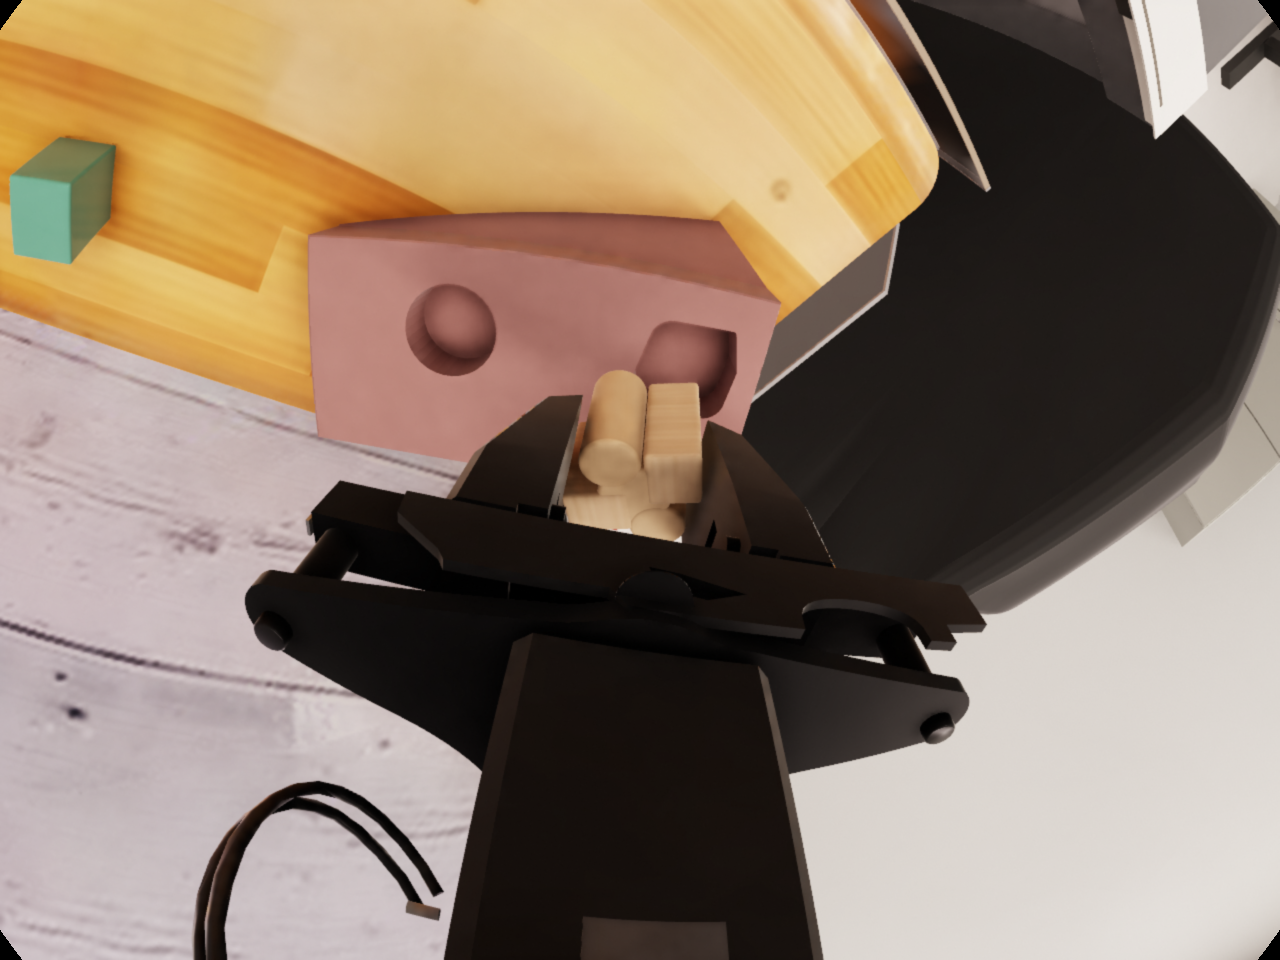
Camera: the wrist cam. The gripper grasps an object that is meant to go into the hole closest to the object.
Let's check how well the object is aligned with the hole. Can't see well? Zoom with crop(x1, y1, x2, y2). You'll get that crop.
crop(500, 210, 780, 490)
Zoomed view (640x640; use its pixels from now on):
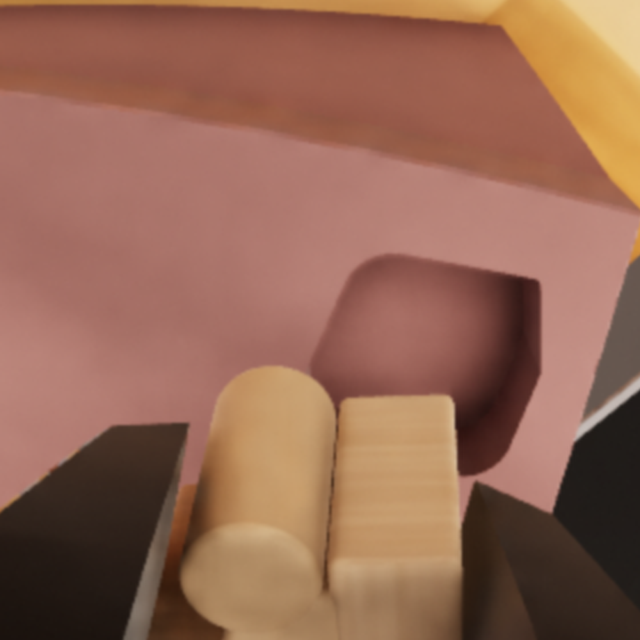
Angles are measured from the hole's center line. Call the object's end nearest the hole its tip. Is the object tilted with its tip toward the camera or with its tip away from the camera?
It's tilted 10° with its tip toward the camera.
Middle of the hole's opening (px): (425, 366)
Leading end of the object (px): (318, 480)
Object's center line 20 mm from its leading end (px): (305, 609)
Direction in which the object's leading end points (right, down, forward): [0.06, -0.67, 0.74]
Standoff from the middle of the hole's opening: 31 mm
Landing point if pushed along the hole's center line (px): (319, 372)
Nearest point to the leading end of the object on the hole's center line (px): (446, 473)
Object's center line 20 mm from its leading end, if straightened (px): (317, 578)
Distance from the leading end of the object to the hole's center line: 13 mm
